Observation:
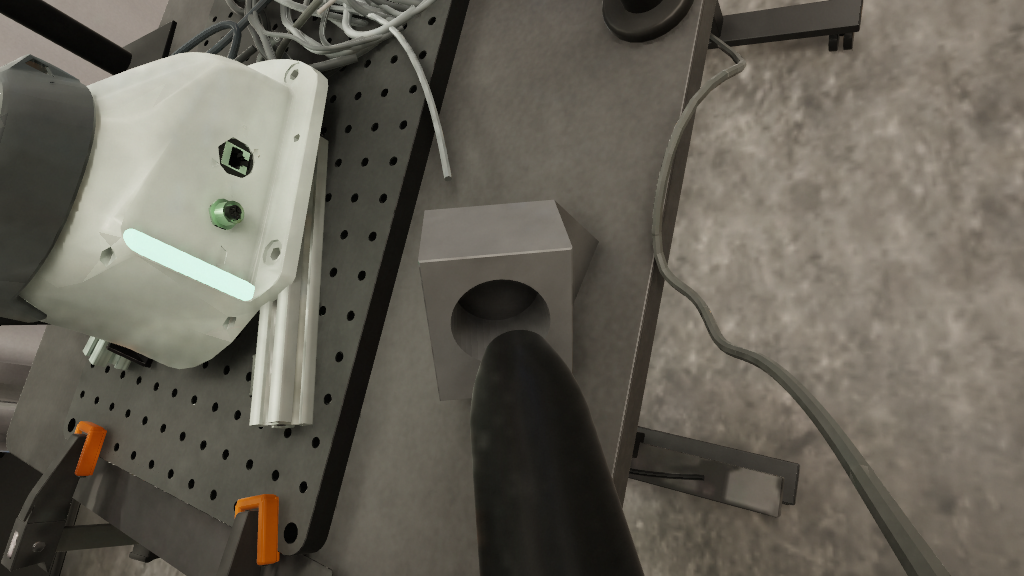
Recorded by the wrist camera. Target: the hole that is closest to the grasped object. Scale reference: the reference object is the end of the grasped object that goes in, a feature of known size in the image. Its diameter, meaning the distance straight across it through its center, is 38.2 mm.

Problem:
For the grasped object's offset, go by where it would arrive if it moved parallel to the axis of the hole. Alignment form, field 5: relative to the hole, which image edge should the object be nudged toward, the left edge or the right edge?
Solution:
Left edge
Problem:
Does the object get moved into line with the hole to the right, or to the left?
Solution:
left
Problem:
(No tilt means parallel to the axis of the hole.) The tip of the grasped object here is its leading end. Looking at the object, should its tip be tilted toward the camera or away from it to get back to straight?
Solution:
away
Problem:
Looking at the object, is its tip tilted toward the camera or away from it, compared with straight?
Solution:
toward
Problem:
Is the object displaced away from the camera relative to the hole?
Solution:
Yes
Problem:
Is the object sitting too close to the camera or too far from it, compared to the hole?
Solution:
Too far
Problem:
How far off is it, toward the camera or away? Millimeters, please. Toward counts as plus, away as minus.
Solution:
-4.7 mm
